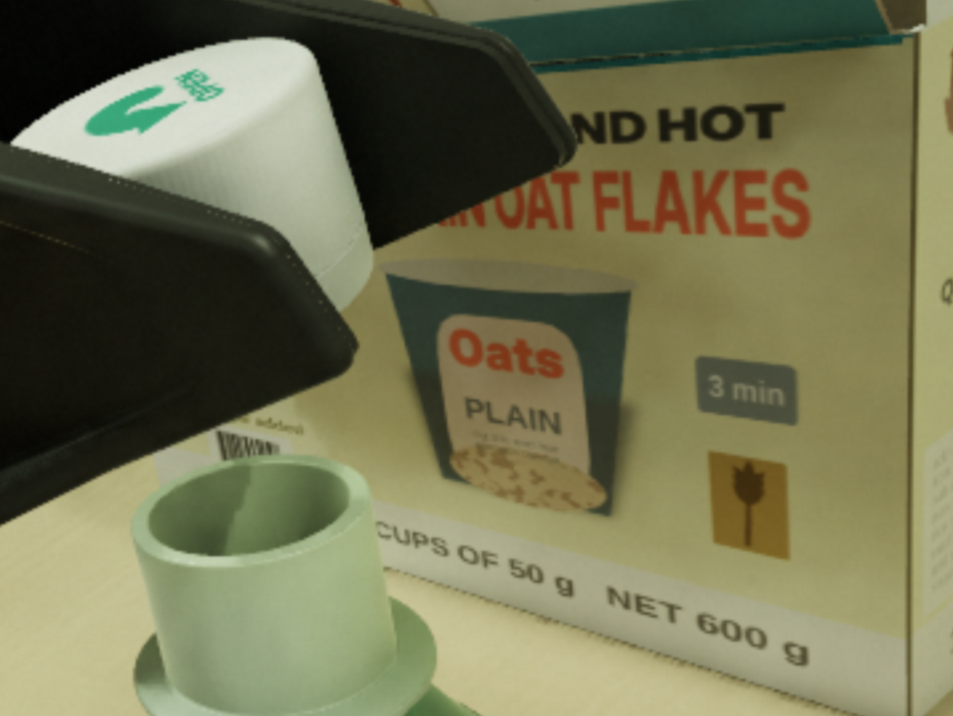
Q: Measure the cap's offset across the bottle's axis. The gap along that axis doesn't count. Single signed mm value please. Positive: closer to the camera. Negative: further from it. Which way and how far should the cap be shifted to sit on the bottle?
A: -4.5
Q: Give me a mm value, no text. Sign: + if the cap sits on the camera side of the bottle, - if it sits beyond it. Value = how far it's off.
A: 4.5
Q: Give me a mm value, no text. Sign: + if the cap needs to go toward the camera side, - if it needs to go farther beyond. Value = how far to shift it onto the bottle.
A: -4.5
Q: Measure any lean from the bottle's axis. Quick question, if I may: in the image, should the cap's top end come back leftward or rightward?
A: It should come back 5° rightward.
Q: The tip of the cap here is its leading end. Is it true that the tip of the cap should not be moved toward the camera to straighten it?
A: No
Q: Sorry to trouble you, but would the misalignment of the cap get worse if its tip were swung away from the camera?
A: Yes
